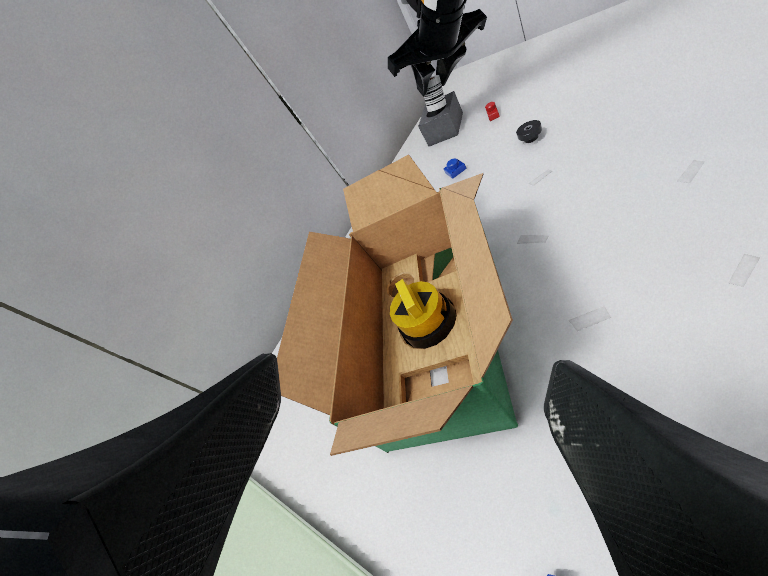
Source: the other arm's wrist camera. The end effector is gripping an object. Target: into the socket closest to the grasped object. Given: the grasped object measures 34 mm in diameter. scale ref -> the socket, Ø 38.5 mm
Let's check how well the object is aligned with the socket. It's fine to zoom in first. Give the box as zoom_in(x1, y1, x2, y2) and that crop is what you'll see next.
zoom_in(380, 40, 480, 140)
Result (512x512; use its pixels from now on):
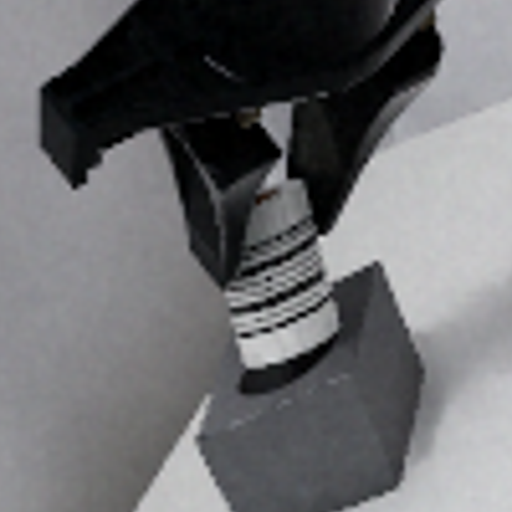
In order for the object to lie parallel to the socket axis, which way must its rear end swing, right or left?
Left
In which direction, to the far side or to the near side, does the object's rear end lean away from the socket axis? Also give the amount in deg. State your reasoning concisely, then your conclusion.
If it were straight, the object would be seen about 69° from end-on
It's seen about 77° from end-on
Its rear end leans 77 - 69 = 8° to the far side, so its lower end points to the near side
=> 8° to the far side
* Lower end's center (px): (291, 344)
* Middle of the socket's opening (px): (287, 359)
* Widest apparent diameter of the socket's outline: 117 px
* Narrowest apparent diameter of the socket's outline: 43 px
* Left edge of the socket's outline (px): (238, 390)
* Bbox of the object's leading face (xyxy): [244, 322, 339, 367]
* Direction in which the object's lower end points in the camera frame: [0.37, 0.73, 0.58]
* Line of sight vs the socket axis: 68°
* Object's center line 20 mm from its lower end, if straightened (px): (267, 291)
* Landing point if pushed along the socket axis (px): (297, 358)
